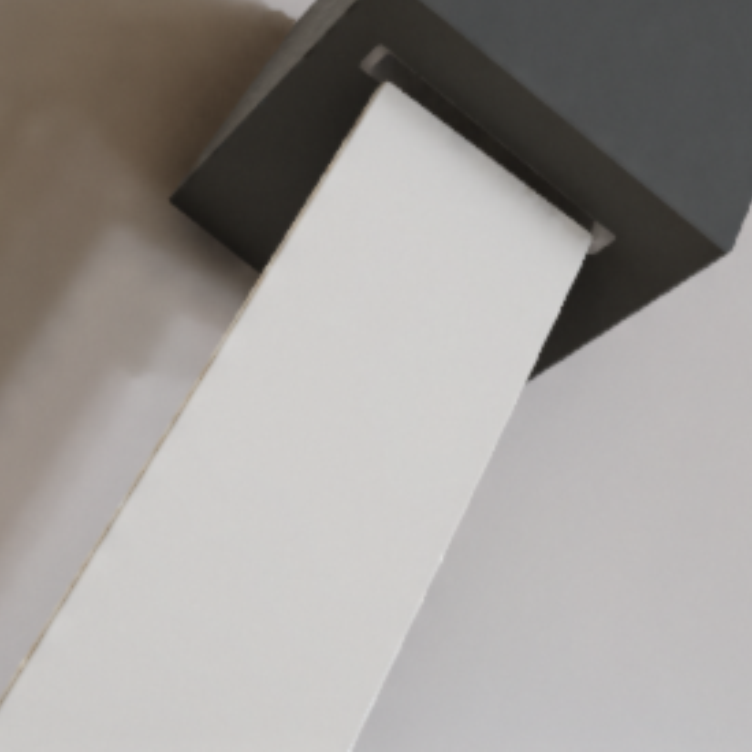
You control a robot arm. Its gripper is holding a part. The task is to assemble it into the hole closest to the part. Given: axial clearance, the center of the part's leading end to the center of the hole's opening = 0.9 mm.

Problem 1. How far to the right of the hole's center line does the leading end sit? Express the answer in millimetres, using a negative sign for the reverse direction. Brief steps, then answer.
Leading end at (487, 160), hole at (487, 151)
Gap along the axis ≈ 0.9 mm
Pushed straight in, it lands at (490, 156)
Its miss has a component of 4.4 px right
Scale that way ≈ 6.94 px/mm
Offset = 4.4 / 6.94 = 0.6 mm
So: +0.6

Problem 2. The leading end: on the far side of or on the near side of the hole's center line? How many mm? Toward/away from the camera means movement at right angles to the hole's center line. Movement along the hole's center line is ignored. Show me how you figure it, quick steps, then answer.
Leading end at (487, 160), hole at (487, 151)
Gap along the axis ≈ 0.9 mm
Pushed straight in, it lands at (490, 156)
Its miss has a component of 3.1 px to the far side
Scale that way ≈ 4.75 px/mm
Offset = 3.1 / 4.75 = 0.7 mm
So: Far side, 0.7 mm

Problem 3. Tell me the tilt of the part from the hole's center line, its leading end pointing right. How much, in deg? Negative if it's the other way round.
-1

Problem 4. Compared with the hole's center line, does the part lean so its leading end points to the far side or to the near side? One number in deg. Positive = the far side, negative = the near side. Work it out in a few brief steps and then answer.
If it were straight, the part would be seen about 47° from end-on
It's seen about 49° from end-on
Its tail end leans 49 - 47 = 2° to the far side, so its leading end points to the near side
So: -2

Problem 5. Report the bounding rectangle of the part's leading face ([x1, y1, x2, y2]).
[380, 76, 593, 242]

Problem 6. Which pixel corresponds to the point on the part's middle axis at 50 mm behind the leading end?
(347, 419)

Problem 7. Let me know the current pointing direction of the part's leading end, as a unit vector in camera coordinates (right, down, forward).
[0.42, -0.68, 0.61]

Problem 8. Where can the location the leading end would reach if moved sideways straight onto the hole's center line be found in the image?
(485, 155)

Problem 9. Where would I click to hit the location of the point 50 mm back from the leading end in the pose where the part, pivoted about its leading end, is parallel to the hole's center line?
(346, 411)
